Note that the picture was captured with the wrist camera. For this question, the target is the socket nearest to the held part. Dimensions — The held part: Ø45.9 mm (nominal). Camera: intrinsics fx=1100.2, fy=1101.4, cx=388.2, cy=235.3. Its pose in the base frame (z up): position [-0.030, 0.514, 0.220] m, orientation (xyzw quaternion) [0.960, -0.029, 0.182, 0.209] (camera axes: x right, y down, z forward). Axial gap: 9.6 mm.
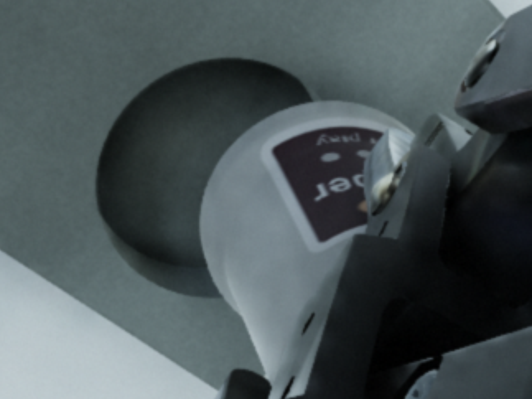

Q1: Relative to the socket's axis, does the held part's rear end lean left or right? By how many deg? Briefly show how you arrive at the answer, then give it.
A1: Leading end at (322, 216)
10 mm back along its center line: (334, 240)
If it were straight, that would be at (340, 237)
The difference has a component of 5.6 px left
At about 5.42 px/mm, that's 5.6 / 5.42 = 1.0 mm
Its rear end leans asin(1.0 / 10) = 6° that way, so its leading end points right
Final answer: 6° left
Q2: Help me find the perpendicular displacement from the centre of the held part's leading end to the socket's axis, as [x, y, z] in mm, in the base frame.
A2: [-15.7, 4.9, 0.0]
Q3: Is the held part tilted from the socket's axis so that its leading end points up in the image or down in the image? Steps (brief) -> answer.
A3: Leading end at (322, 216)
10 mm back along its center line: (334, 240)
If it were straight, that would be at (340, 237)
The difference has a component of 2.3 px down in the image
At about 5.13 px/mm, that's 2.3 / 5.13 = 0.4 mm
Its rear end leans asin(0.4 / 10) = 2° that way, so its leading end points up in the image
Final answer: Up
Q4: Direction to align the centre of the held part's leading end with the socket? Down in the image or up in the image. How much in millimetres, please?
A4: 5.3 mm up
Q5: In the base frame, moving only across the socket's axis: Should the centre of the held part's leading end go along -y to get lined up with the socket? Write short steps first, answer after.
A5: Move right ≈ -15.6 mm, along [1.00, 0.02, 0.00]
Move down in the image ≈ -5.3 mm, along [0.02, -1.00, 0.00]
y: -15.6 × 0.02 + -5.3 × -1.0 = 5.0 mm
Final answer: No
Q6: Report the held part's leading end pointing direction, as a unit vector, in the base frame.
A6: [0.10, 0.05, -0.99]
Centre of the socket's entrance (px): (226, 183)
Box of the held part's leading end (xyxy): [199, 98, 439, 322]
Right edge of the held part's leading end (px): (441, 203)
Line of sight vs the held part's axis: 29°
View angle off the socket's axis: 25°
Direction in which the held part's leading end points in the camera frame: [-0.26, -0.44, 0.86]
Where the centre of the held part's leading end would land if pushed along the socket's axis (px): (307, 197)
